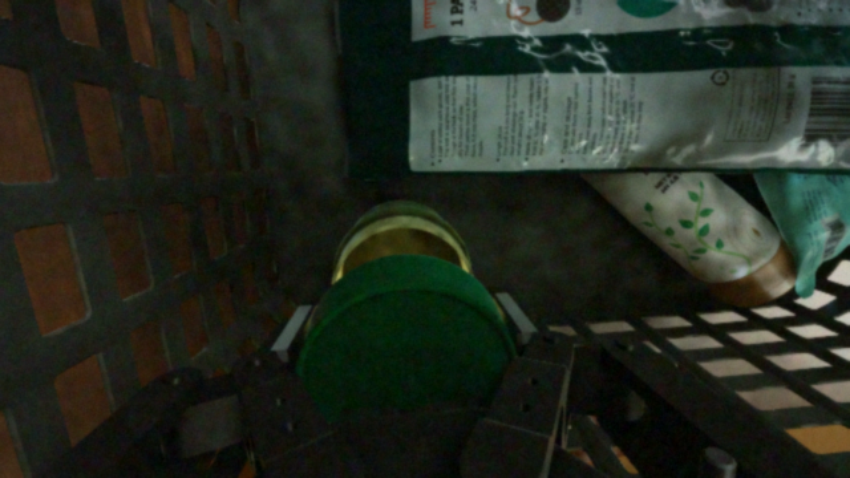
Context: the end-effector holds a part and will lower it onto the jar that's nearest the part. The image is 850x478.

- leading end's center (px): (407, 346)
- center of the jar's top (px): (404, 295)
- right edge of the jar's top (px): (476, 289)
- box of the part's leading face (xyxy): [308, 253, 503, 426]
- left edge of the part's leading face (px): (308, 354)
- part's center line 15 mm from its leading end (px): (408, 372)
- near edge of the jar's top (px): (399, 223)
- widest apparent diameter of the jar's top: 147 px
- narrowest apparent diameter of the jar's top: 137 px
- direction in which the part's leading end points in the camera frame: [-0.07, -0.27, 0.96]
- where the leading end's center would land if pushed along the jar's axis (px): (405, 312)
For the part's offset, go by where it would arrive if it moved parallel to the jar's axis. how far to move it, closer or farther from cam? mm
closer, 8.1 mm
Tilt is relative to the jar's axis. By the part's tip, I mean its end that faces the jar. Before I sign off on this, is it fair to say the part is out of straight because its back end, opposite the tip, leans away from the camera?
Yes
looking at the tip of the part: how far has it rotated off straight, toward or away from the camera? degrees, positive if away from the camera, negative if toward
-4°
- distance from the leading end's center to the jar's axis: 8.1 mm
